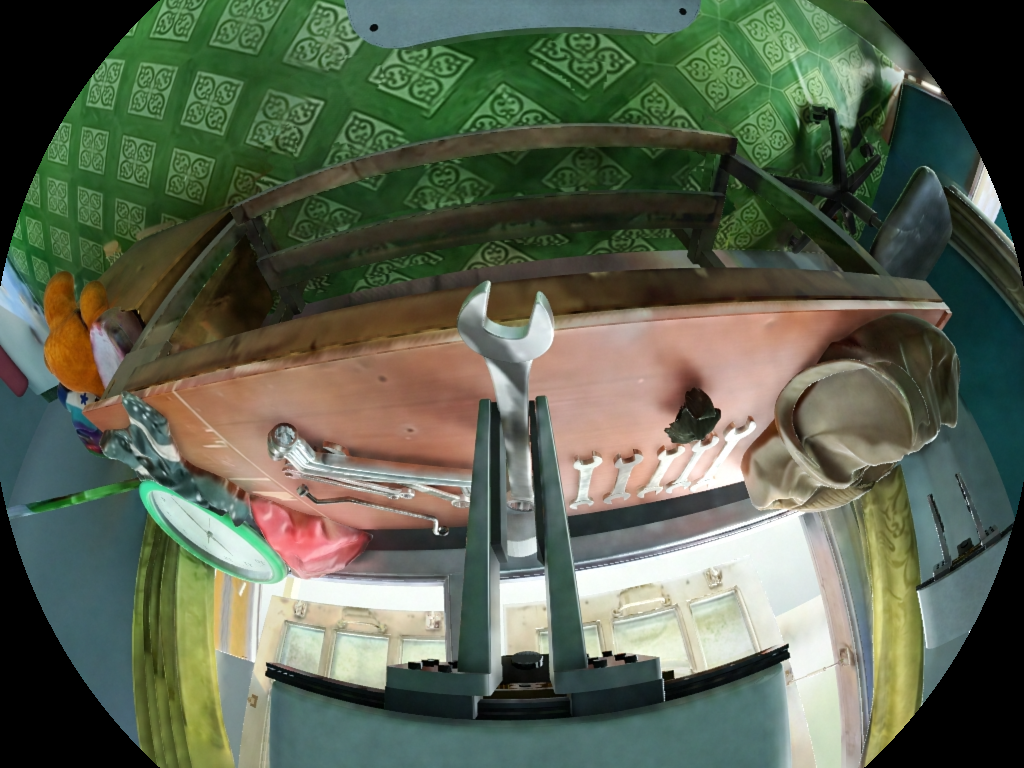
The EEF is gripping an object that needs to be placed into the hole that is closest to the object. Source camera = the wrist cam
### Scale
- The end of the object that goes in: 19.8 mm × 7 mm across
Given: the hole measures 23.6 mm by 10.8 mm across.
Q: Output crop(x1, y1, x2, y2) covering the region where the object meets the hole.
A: crop(470, 450, 570, 550)
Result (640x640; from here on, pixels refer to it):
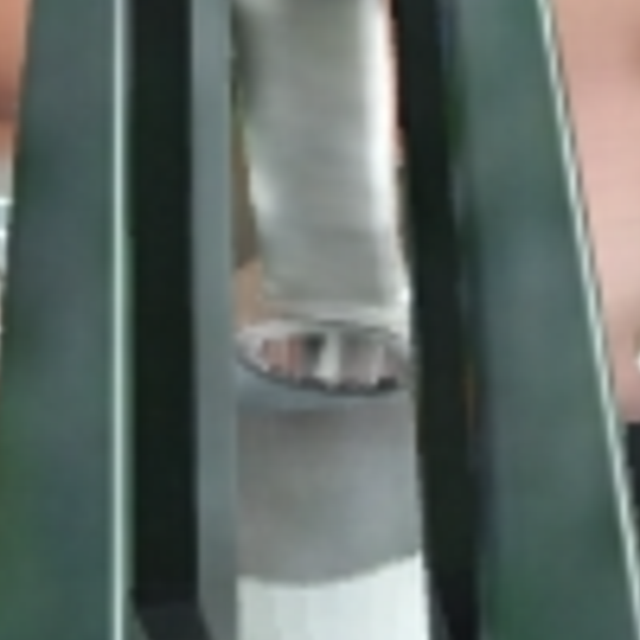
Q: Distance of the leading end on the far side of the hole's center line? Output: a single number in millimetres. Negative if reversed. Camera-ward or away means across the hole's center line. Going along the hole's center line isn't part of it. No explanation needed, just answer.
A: -2.6
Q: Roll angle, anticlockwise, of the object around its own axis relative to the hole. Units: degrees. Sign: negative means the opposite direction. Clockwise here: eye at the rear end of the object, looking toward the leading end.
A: -12
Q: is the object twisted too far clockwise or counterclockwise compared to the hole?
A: clockwise
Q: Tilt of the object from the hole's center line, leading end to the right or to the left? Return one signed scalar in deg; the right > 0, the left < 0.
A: 0
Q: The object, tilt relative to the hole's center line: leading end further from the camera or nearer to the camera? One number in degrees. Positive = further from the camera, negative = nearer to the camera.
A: -1
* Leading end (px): [339, 362]
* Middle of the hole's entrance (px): [296, 356]
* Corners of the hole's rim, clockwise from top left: [167, 316], [414, 291], [427, 396], [175, 422]
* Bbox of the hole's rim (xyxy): [167, 291, 427, 422]
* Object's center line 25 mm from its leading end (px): [330, 261]
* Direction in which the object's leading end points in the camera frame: [0.06, 0.63, 0.77]
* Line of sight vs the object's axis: 20°
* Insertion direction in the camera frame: [0.05, 0.63, 0.78]
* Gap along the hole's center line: 4.5 mm
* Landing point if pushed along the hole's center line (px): [340, 378]
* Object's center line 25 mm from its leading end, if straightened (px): [333, 264]
